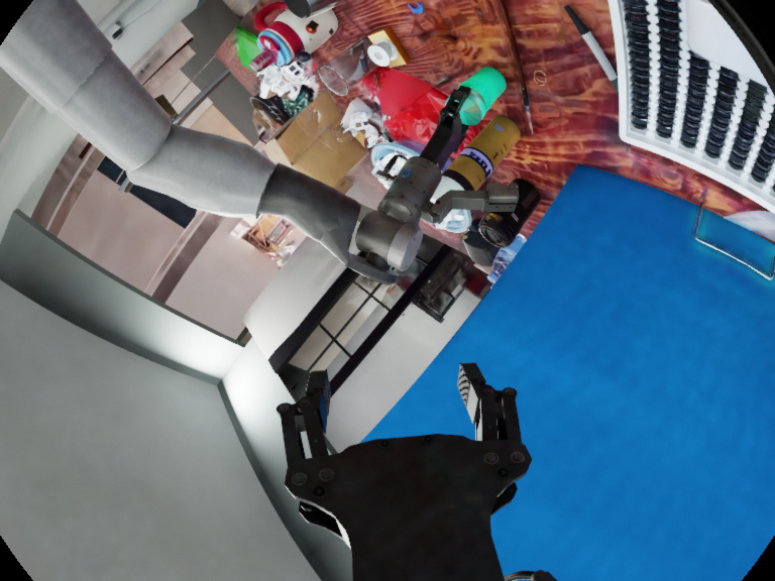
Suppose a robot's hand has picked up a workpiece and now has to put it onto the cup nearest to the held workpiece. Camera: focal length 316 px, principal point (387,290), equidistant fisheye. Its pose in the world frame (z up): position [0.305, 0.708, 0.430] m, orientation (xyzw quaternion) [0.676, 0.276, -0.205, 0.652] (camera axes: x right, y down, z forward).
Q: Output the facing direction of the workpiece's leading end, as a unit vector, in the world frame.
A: [-0.14, -0.05, -0.99]
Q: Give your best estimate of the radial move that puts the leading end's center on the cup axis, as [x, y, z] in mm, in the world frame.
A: [-1.3, 2.3, 0.0]
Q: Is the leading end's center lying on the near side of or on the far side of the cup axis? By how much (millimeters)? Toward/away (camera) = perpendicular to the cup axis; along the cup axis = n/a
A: Hard to tell from this view: somewhere between 8.0 mm to the near side and 4.0 mm to the far side. A closer look or another angle would help.
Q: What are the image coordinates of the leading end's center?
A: (467,105)
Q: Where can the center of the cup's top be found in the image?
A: (471,99)
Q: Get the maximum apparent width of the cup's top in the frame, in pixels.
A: 36 px
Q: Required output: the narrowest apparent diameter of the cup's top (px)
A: 22 px
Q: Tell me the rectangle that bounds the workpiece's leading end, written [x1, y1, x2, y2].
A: [448, 89, 485, 120]
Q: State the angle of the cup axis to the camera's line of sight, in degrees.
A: 50°
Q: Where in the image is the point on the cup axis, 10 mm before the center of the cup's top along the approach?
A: (468,103)
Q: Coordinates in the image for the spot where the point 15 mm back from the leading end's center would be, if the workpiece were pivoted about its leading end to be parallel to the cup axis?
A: (462,110)
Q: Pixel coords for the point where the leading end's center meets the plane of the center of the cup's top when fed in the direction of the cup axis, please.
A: (471,101)
